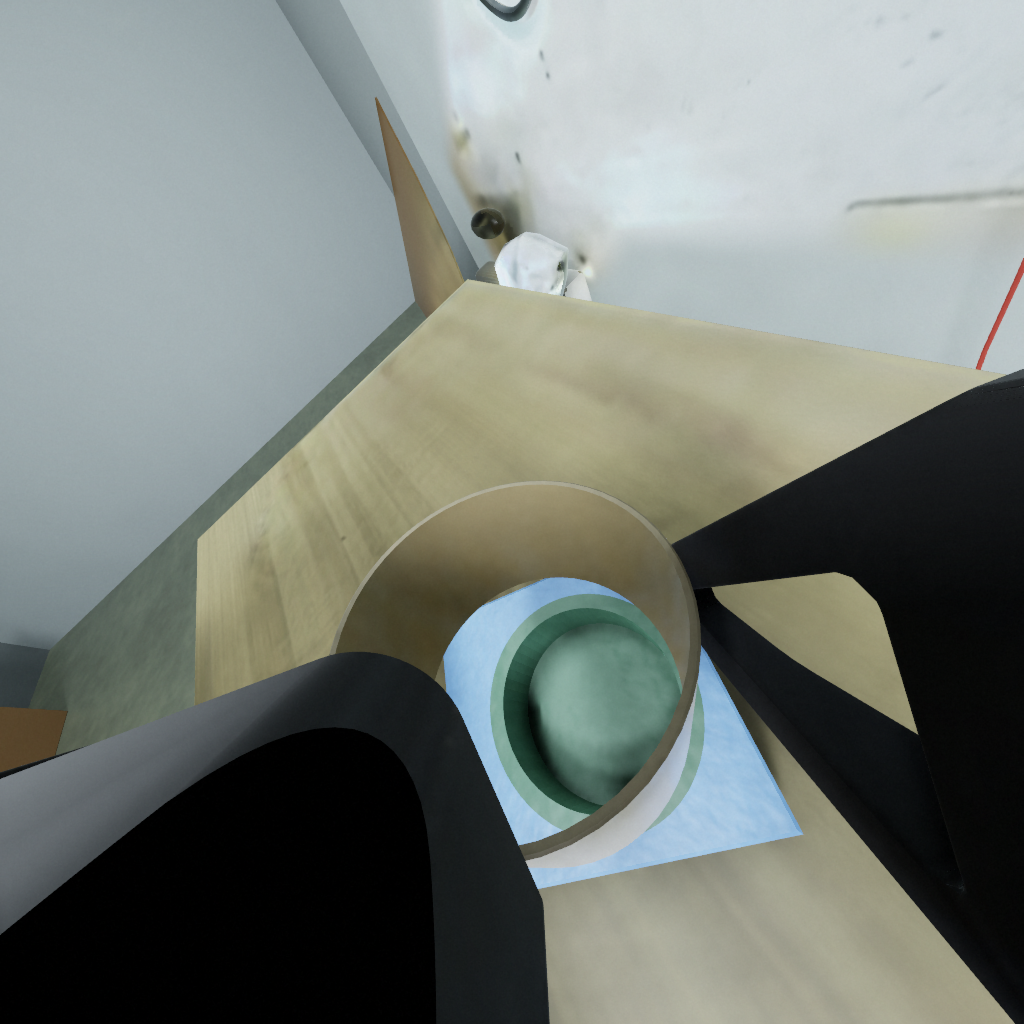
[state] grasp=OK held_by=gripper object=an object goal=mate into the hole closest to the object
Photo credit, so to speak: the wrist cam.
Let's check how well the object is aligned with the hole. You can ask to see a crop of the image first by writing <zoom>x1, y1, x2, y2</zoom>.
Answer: <zoom>380, 420, 900, 940</zoom>
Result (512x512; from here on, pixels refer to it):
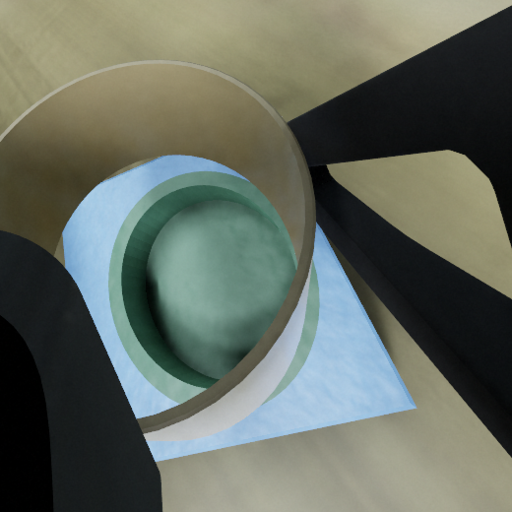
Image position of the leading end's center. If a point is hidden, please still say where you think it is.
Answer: (163, 261)
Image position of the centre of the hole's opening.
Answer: (200, 273)
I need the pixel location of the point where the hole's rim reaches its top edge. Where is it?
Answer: (220, 186)
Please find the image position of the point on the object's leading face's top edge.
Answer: (200, 153)
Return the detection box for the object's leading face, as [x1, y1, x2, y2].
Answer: [44, 151, 305, 440]
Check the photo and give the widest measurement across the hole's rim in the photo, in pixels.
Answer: 205 px
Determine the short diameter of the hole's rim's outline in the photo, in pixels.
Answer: 175 px
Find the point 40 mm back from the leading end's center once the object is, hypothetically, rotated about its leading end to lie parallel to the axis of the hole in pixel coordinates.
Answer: (96, 237)
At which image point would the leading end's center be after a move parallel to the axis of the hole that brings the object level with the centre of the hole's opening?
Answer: (216, 280)
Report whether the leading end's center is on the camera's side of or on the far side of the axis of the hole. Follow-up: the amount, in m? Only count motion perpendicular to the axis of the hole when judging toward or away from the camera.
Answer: Camera's side, 0.0076 m
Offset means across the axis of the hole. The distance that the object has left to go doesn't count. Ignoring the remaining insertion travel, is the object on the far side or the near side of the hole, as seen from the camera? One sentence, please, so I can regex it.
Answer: It is on the near side.
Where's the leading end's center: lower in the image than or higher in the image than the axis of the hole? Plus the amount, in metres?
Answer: Lower, 0.0004 m
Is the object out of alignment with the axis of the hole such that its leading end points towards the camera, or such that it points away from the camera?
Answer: Away
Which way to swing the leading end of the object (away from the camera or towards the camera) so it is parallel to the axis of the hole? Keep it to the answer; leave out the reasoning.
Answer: Towards
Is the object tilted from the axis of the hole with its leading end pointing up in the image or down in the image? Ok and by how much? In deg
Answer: Down, 13.1°
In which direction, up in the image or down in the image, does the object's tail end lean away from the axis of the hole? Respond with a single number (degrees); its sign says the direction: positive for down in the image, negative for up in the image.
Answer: -13.1
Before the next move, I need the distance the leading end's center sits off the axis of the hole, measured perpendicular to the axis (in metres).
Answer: 0.0077 m
